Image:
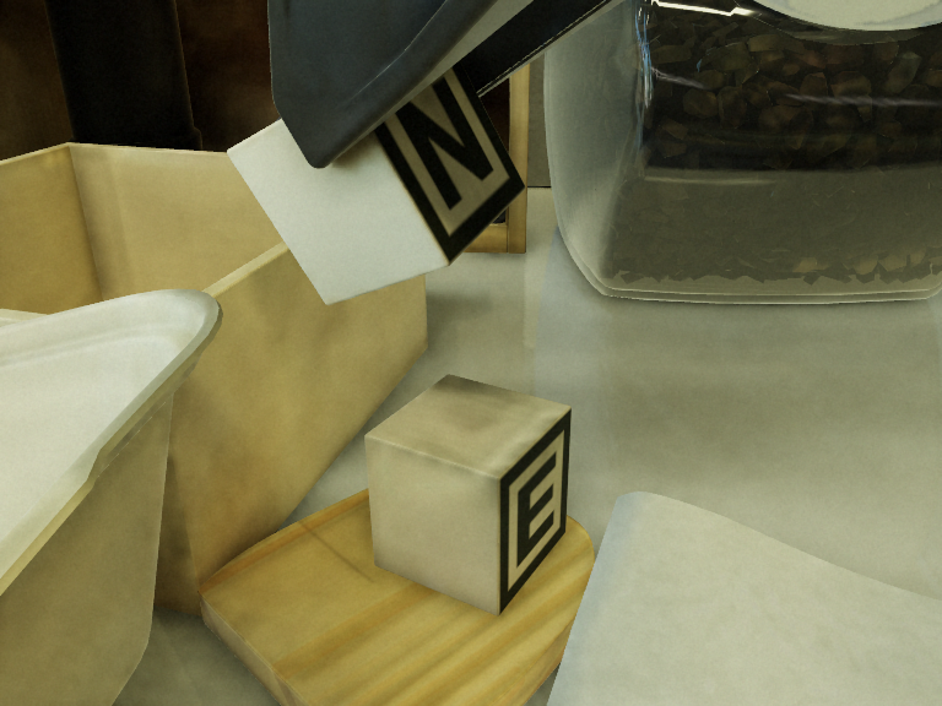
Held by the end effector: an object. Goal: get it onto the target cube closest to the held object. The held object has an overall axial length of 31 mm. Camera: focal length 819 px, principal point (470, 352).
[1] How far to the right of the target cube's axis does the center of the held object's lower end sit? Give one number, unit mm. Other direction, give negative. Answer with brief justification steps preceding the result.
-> Bottom at (427, 247), target cube at (470, 418)
Gap along the axis ≈ 33.2 mm
Pushed straight on, it lands at (432, 411)
Its miss has a component of 38.1 px to the left
Scale that way ≈ 5.2 px/mm
Offset = 38.1 / 5.2 = 7.3 mm
Final answer: -7.3
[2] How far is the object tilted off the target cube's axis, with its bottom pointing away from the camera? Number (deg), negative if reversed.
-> -4
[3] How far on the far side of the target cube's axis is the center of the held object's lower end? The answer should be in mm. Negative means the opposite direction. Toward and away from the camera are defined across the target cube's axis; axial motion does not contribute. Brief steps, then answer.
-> Bottom at (427, 247), target cube at (470, 418)
Gap along the axis ≈ 33.2 mm
Pushed straight on, it lands at (432, 411)
Its miss has a component of 8.4 px further from the camera
Scale that way ≈ 2.62 px/mm
Offset = 8.4 / 2.62 = 3.2 mm
Final answer: 3.2
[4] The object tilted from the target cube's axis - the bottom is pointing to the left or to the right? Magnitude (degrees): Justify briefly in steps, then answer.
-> Bottom at (427, 247)
20 mm back along its center line: (369, 145)
If it were straight, that would be at (424, 132)
The difference has a component of 56.0 px to the left
At about 6.01 px/mm, that's 56.0 / 6.01 = 9.3 mm
Its rear end leans asin(9.3 / 20) = 28° that way, so its bottom points to the right
Final answer: 28° right
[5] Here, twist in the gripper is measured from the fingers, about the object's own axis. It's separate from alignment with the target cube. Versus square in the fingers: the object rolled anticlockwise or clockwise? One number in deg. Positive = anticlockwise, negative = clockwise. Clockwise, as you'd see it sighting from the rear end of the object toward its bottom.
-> -1
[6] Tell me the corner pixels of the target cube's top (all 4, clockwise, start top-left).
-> (362, 433), (448, 371), (572, 405), (499, 479)
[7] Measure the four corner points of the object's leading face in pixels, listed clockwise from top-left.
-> (326, 307), (409, 232), (527, 188), (450, 267)
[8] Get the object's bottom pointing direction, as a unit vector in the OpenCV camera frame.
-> [0.47, 0.81, 0.34]
